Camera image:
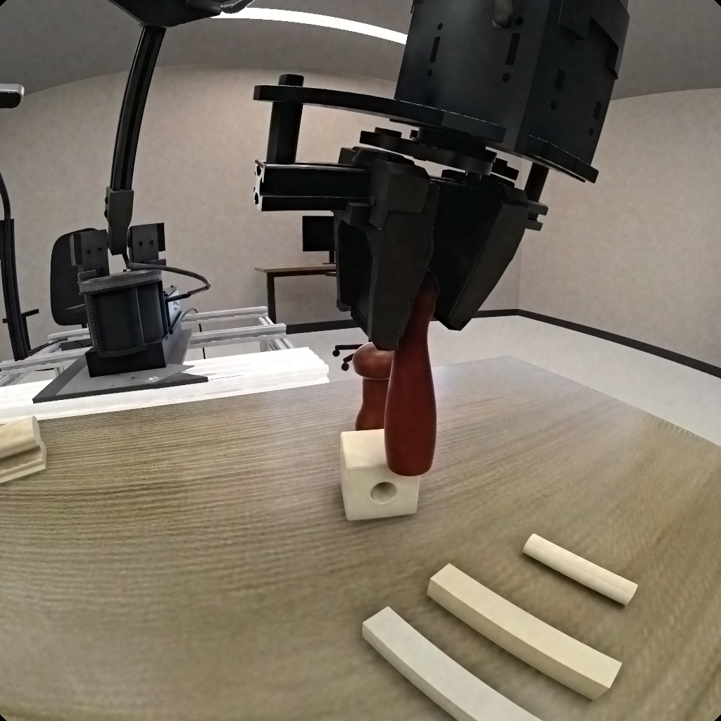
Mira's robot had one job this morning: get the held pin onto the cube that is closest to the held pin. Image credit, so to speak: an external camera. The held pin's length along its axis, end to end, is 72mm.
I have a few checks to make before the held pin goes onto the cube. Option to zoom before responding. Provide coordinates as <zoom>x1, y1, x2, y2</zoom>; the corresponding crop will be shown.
<zoom>290, 310, 580, 600</zoom>
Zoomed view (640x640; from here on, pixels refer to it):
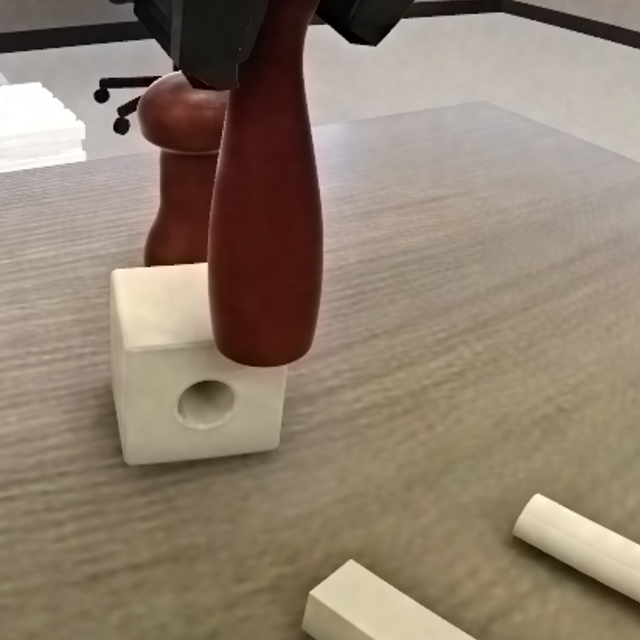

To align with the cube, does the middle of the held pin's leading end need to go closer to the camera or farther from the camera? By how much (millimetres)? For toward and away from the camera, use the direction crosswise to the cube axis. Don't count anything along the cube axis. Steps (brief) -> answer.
Leading end at (263, 342), cube at (195, 297)
Gap along the axis ≈ 1.2 mm
Pushed straight on, it lands at (262, 347)
Its miss has a component of 47.4 px closer to the camera
Scale that way ≈ 3.01 px/mm
Offset = 47.4 / 3.01 = 15.7 mm
So: farther, 15.7 mm

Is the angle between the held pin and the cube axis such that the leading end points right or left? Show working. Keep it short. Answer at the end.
Leading end at (263, 342)
50 mm back along its center line: (267, 49)
If it were straight, that would be at (280, 52)
The difference has a component of 12.6 px left
At about 6.8 px/mm, that's 12.6 / 6.8 = 1.9 mm
Its rear end leans asin(1.9 / 50) = 2° that way, so its leading end points right
So: right

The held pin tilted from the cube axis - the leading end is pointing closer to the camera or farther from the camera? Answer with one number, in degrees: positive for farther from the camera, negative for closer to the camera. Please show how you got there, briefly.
Leading end at (263, 342)
50 mm back along its center line: (267, 49)
If it were straight, that would be at (280, 52)
The difference has a component of 2.5 px farther from the camera
At about 1.55 px/mm, that's 2.5 / 1.55 = 1.6 mm
Its rear end leans asin(1.6 / 50) = 2° that way, so its leading end points closer to the camera
So: -2

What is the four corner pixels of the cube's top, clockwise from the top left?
(109, 267), (252, 256), (292, 330), (124, 346)

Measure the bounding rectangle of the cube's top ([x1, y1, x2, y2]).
[109, 256, 292, 346]

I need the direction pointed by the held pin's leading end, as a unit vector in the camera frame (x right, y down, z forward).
[0.04, 0.96, 0.27]

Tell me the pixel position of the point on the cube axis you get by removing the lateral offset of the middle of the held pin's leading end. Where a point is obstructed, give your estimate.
(195, 292)
